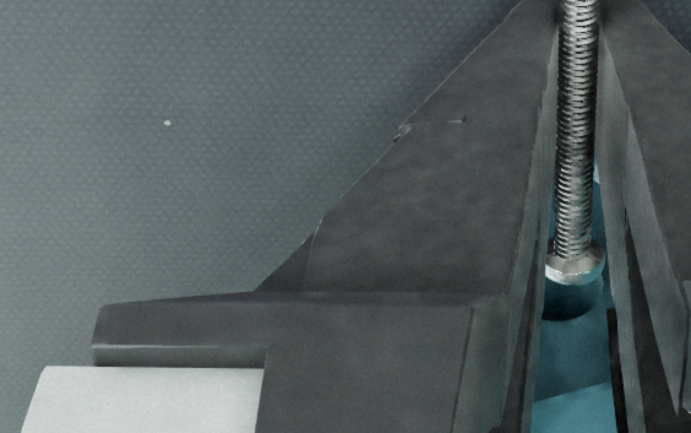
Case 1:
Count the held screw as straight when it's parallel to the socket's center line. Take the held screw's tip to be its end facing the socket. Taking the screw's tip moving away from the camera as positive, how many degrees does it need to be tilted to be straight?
13.1°
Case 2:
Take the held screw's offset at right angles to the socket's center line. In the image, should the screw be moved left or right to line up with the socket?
Left
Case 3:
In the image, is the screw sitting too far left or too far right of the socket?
Right
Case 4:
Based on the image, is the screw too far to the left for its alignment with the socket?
No
